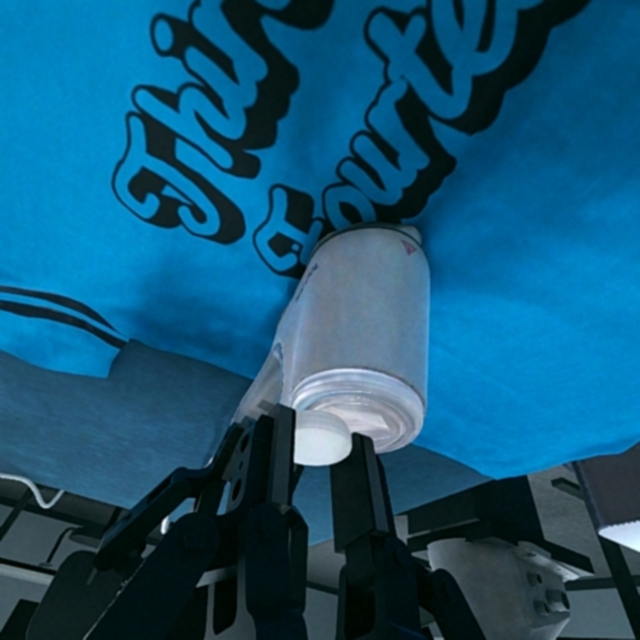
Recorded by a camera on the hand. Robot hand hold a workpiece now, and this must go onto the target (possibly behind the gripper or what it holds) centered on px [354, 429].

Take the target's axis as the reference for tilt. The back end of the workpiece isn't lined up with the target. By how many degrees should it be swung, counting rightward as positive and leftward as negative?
-6°

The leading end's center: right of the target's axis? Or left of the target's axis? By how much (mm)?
left, 16.2 mm

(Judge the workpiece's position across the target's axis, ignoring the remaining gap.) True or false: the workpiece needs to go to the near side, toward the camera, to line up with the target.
False

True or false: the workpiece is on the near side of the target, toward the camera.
True

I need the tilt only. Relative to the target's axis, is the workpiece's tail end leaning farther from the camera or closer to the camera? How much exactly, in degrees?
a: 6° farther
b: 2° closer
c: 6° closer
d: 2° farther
b

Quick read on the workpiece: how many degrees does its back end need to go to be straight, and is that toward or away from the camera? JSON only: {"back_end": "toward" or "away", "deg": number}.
{"back_end": "away", "deg": 2}
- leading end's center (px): [313, 428]
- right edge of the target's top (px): [402, 436]
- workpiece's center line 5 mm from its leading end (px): [313, 440]
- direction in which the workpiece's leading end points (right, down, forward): [0.03, -0.67, 0.74]
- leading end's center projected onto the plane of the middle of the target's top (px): [315, 420]
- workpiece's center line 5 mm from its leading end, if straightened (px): [312, 440]
